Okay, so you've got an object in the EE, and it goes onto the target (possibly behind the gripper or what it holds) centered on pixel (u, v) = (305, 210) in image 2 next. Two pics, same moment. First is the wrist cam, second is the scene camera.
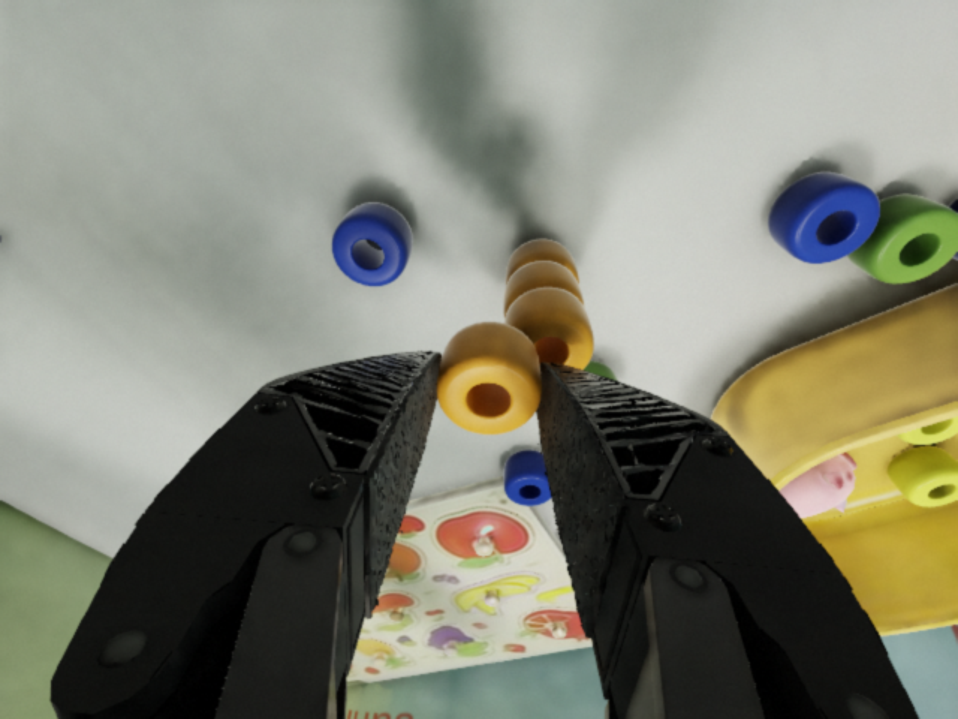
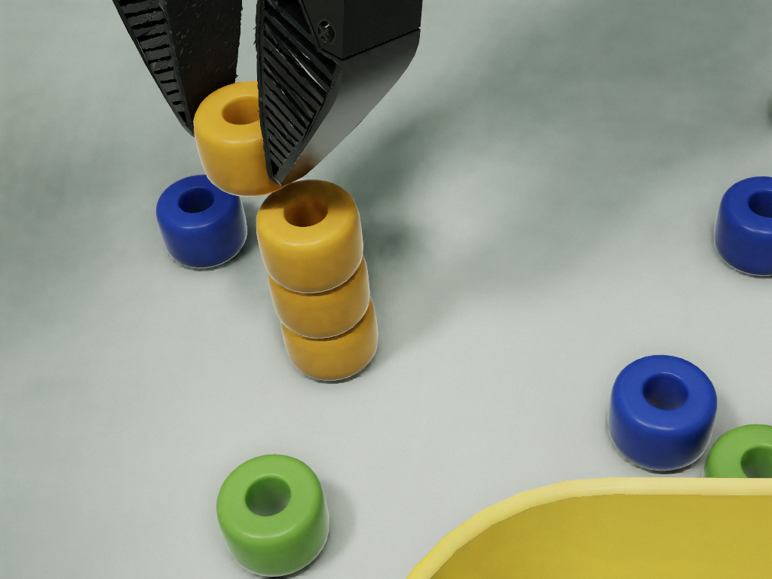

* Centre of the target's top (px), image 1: (549, 353)
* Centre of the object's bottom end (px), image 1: (490, 357)
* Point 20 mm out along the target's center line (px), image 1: (555, 397)
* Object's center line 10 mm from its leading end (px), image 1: (489, 379)
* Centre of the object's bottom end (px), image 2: (256, 166)
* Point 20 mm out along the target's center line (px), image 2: (295, 153)
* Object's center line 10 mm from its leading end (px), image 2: (250, 137)
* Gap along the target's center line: 5.7 mm
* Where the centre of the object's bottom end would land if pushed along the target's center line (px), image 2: (259, 181)
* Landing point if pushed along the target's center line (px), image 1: (490, 346)
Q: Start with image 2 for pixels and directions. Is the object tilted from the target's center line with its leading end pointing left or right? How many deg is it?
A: 0°
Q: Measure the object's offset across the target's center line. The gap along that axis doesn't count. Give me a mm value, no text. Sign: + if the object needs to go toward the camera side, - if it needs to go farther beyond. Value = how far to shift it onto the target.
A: 14.6
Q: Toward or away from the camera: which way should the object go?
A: Toward the camera
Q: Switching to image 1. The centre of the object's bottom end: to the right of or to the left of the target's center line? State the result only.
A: Left
